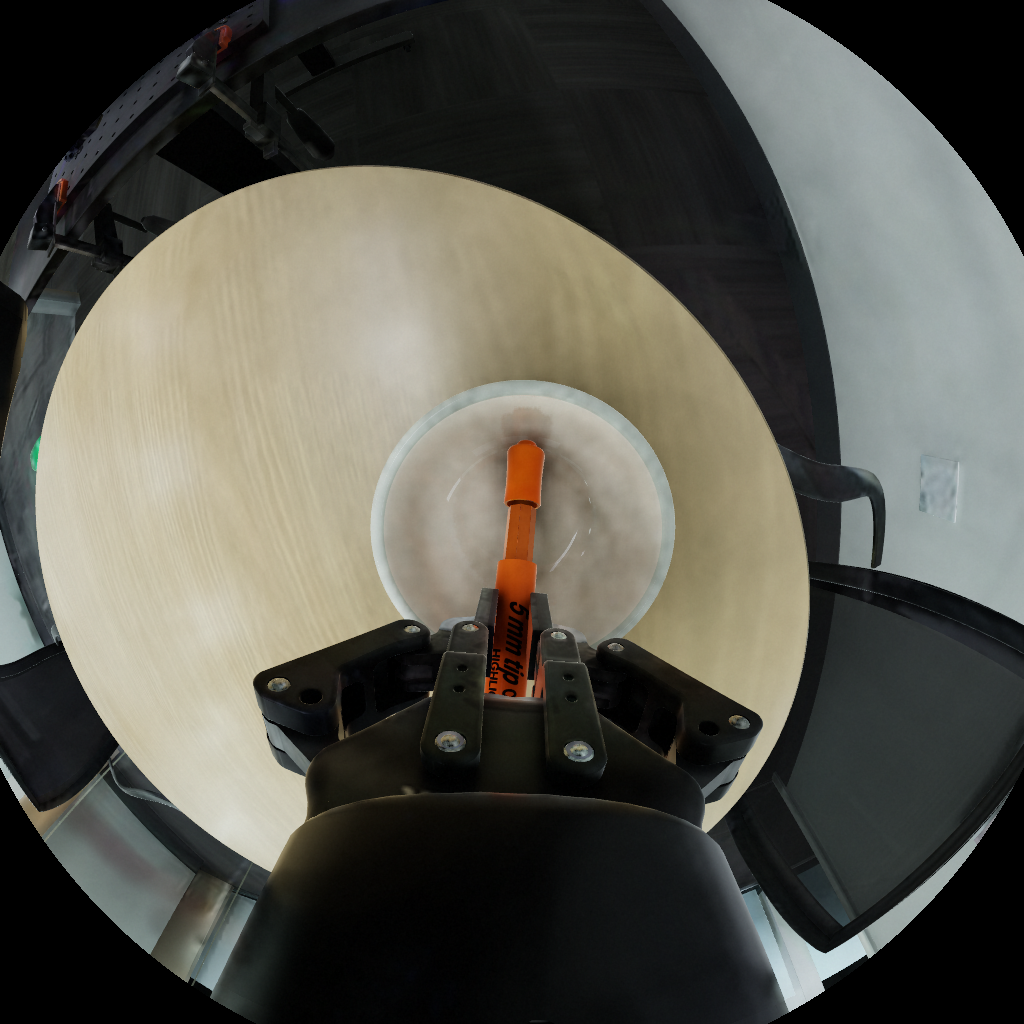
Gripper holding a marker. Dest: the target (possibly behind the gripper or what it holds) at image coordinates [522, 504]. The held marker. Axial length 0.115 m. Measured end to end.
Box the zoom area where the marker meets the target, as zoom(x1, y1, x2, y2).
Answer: zoom(450, 460, 580, 590)
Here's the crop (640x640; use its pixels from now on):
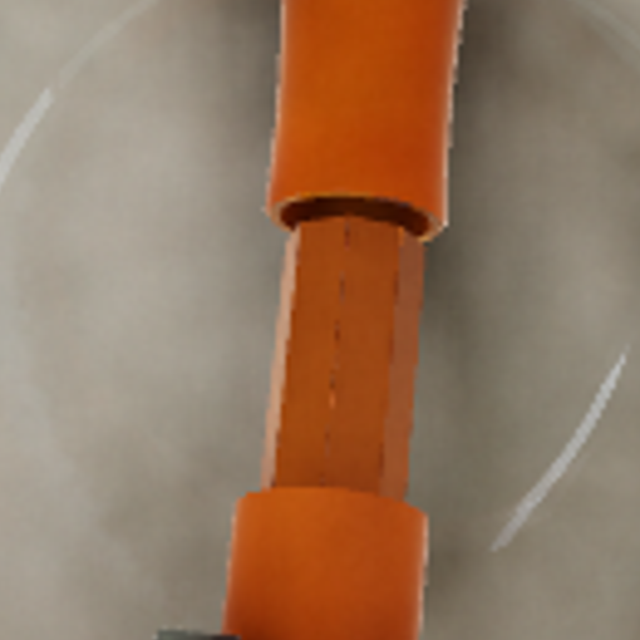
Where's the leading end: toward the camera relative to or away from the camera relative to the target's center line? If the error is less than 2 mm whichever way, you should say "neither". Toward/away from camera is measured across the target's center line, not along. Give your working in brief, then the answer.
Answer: Leading end at (355, 245), target at (355, 221)
Gap along the axis ≈ 2.5 mm
Pushed straight in, it lands at (357, 220)
Its miss has a component of 0.5 px toward the camera
Scale that way ≈ 3.17 px/mm
Offset = 0.5 / 3.17 = 0.2 mm
Final answer: neither
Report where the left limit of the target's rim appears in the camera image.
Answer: (277, 214)
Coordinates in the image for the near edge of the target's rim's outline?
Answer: (357, 196)
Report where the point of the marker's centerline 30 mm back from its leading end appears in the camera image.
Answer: (327, 546)
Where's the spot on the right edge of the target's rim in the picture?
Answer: (432, 227)
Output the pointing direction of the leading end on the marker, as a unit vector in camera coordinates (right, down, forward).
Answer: [0.09, -0.92, 0.39]
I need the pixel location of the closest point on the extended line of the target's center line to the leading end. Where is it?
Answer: (353, 245)
